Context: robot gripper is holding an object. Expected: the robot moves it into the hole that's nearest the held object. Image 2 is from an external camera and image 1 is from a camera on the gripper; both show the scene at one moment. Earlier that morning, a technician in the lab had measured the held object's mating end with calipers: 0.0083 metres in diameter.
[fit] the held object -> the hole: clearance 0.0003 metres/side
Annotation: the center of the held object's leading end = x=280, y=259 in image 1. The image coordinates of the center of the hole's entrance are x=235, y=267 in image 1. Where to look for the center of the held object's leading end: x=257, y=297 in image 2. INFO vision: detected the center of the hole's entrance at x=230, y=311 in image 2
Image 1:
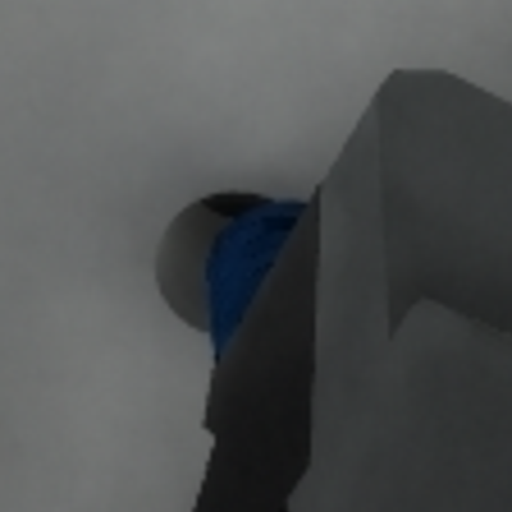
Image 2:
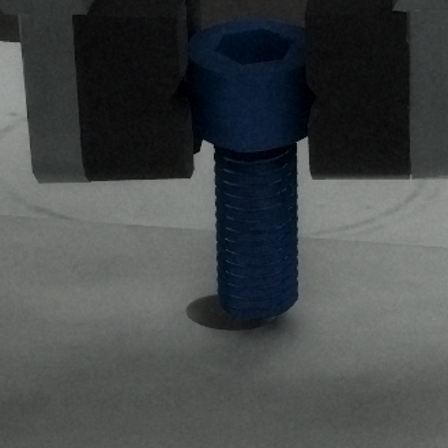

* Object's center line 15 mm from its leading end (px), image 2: x=254, y=168
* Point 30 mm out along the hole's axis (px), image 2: x=246, y=30
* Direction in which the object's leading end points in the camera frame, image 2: [-0.02, 0.90, 0.44]
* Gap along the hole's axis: 2.4 mm
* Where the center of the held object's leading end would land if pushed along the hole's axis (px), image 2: x=256, y=318
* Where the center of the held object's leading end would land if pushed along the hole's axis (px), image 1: x=282, y=238

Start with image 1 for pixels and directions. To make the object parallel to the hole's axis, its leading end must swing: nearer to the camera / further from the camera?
Further

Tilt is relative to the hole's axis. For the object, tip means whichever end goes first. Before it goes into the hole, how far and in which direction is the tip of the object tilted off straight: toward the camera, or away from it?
7° toward the camera

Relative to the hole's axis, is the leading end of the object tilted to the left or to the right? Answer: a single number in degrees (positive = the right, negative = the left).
-8

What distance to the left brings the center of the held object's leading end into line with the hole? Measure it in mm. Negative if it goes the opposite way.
2.5

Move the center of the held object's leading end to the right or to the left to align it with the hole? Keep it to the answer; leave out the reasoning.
Left

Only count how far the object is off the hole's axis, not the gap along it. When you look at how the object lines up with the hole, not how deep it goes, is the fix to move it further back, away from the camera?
Yes

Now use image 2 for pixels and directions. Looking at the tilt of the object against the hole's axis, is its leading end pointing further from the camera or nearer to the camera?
Further

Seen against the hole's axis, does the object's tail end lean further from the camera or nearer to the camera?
Nearer
